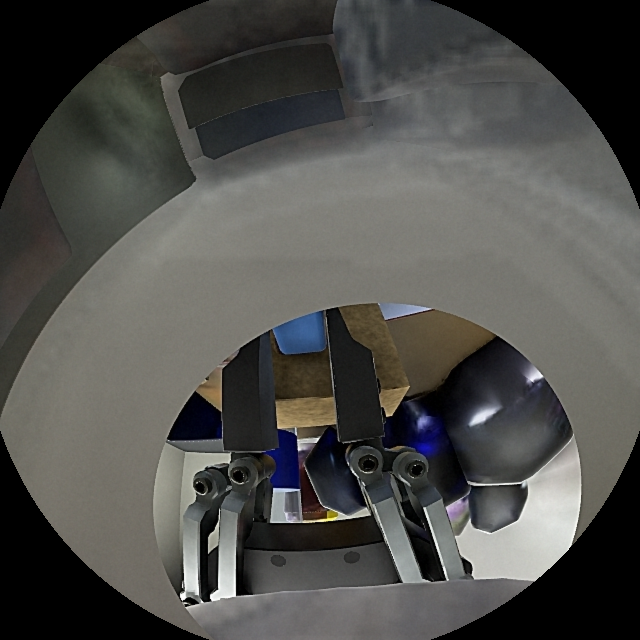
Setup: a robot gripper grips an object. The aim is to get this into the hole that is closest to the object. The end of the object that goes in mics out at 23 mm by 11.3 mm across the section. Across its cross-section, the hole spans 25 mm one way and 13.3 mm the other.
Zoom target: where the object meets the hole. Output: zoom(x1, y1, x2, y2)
zoom(250, 260, 380, 390)
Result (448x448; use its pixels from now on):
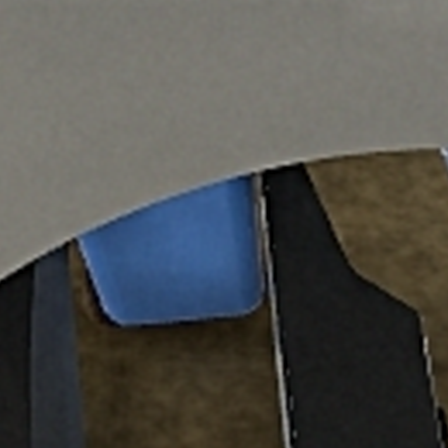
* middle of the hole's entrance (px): (166, 286)
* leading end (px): (187, 298)
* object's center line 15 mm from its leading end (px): (172, 232)
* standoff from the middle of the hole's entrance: 1.6 mm
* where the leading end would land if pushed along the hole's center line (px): (187, 305)
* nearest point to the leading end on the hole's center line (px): (165, 279)
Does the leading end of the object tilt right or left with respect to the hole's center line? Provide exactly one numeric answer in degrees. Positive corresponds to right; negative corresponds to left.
4
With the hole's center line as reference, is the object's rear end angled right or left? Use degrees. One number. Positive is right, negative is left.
-4
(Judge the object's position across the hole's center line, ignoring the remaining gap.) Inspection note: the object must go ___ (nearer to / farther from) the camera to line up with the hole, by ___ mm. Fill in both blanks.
Farther from, 4.0 mm
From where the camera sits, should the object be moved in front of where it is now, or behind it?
behind
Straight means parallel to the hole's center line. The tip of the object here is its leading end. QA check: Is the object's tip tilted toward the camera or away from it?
The tip is tilted 3° away from the camera.
